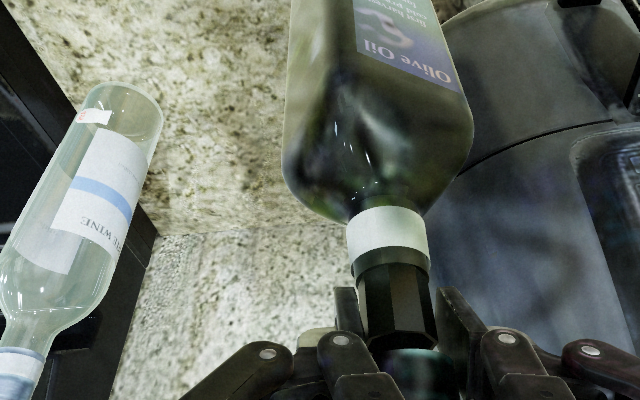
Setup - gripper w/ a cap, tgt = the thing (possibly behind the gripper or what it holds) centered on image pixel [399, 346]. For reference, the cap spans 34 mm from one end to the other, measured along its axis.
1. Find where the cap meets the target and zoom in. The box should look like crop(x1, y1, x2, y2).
crop(320, 240, 480, 400)
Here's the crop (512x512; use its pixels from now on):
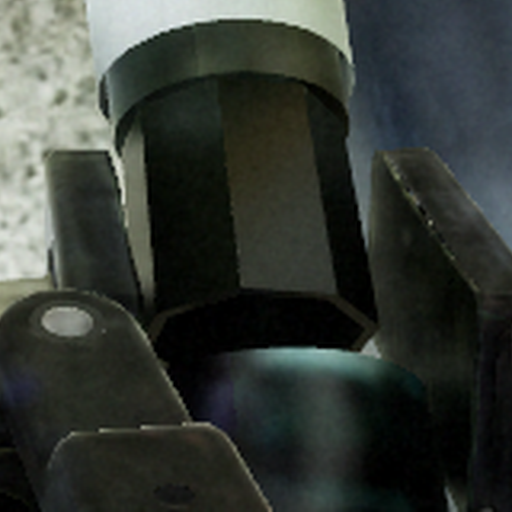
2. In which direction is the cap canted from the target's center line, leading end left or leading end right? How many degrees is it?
Right, 0.4 degrees
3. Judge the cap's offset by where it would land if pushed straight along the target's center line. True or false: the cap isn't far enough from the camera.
True
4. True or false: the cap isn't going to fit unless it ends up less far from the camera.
False
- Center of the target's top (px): (255, 340)
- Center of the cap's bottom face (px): (268, 407)
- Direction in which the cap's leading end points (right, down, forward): [0.00, -0.77, 0.64]
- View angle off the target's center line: 66.8 degrees
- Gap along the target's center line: 9.4 mm
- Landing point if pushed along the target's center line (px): (257, 318)
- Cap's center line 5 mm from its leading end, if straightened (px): (274, 458)
